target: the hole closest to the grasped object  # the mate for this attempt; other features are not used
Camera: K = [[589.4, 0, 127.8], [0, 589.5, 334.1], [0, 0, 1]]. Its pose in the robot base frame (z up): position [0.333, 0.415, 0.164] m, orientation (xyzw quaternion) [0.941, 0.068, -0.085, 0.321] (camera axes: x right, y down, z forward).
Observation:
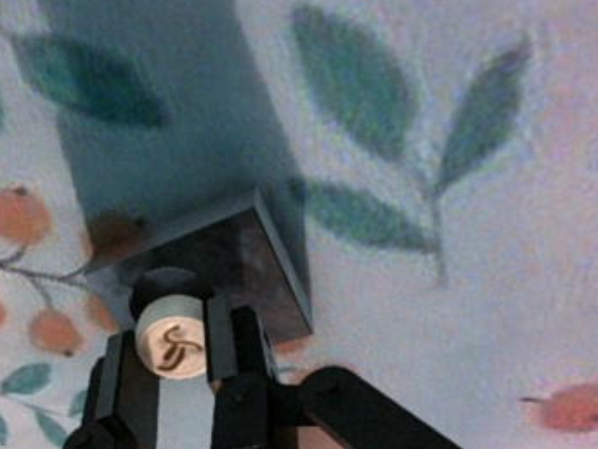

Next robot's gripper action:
Swing the grasped object's back end 8° to the left, pivoting on its leading end. Move the grasped object 3.0 mm to the left and 4.1 mm toward the viewer. Then push it straight in.
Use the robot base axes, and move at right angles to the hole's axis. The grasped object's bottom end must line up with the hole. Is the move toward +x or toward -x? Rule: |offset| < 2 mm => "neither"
-x
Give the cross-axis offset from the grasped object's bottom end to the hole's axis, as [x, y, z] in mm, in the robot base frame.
[-2.7, 4.3, 0.0]
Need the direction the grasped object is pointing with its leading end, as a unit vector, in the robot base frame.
[-0.14, 0.00, -0.99]
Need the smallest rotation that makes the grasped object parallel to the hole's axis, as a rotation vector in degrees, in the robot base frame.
[0, -8, 0]
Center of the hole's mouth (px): (172, 306)
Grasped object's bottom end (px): (177, 327)
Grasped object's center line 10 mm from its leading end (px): (177, 348)
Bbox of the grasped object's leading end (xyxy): [137, 293, 218, 358]
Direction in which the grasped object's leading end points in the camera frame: [0.07, -0.61, 0.79]
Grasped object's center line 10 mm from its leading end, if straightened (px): (173, 347)
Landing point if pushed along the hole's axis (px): (179, 319)
